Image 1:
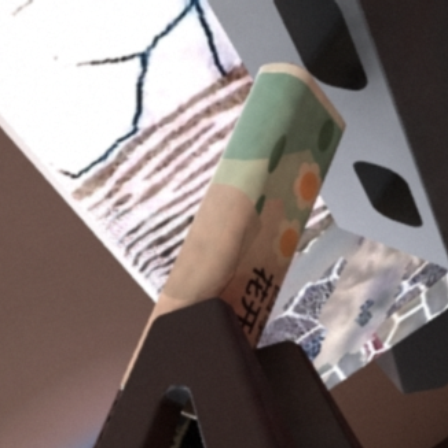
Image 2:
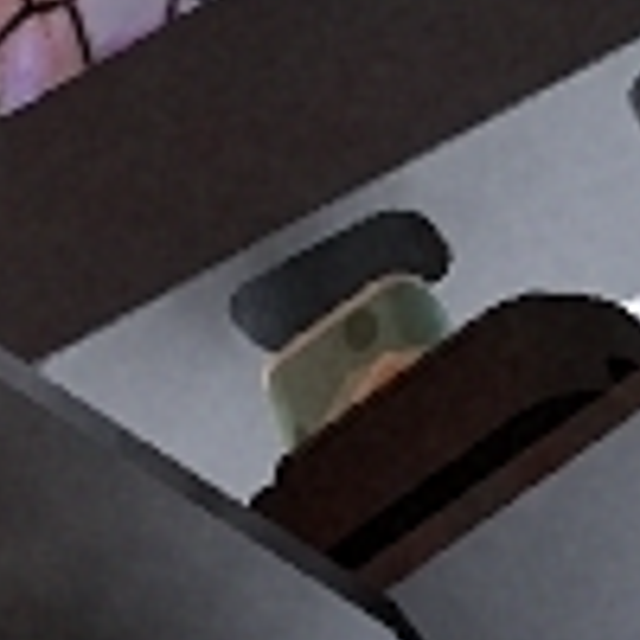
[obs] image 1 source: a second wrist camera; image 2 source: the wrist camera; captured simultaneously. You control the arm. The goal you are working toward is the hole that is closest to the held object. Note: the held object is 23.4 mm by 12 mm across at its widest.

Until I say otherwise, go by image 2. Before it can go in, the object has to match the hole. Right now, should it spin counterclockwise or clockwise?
clockwise
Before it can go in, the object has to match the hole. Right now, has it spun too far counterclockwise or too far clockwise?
counterclockwise
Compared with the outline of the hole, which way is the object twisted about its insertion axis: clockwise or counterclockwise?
It's twisted counterclockwise.
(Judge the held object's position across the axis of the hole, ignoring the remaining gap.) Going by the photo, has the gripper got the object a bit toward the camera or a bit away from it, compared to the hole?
A bit toward the camera, 5.0 mm.
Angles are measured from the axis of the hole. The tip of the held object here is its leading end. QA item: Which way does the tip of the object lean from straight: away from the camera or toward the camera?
The tip leans 11.7° away from the camera.
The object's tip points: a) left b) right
a
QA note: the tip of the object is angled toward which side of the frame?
Left
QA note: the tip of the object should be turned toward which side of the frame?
Right
